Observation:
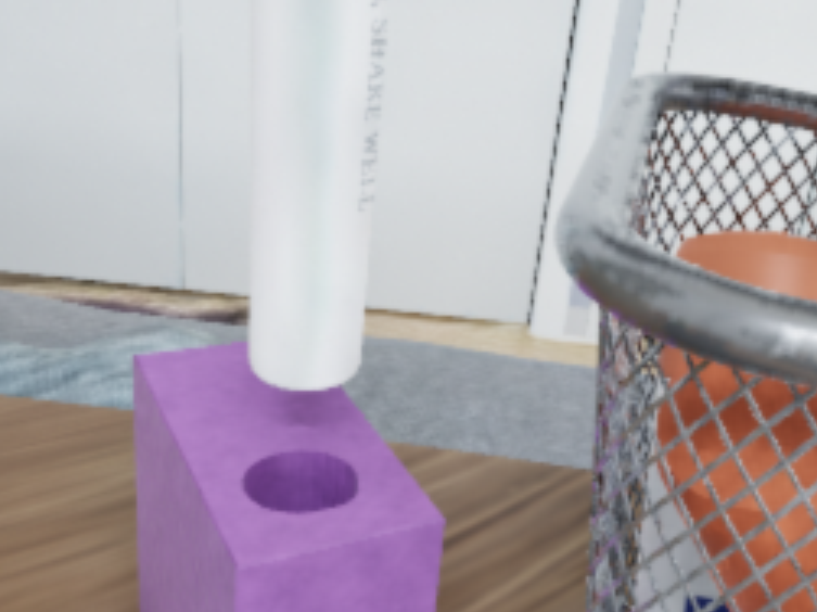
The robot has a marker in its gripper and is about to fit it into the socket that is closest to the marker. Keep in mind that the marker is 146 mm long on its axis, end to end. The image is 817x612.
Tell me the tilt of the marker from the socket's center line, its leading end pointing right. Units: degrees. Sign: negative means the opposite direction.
0
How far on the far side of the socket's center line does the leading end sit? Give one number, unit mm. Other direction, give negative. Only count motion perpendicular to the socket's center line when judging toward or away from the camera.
1.6
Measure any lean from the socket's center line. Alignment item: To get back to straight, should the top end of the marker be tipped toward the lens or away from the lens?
The top end should be tipped 3° away from the lens.
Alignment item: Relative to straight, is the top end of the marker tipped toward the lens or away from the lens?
The top end is tipped 3° toward the lens.
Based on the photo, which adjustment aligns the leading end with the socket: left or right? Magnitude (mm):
Right, 0.3 mm
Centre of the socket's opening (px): (302, 481)
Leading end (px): (305, 366)
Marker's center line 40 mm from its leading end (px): (317, 60)
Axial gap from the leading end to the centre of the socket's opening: 16.5 mm
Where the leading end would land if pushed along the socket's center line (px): (300, 474)
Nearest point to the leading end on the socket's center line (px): (307, 372)
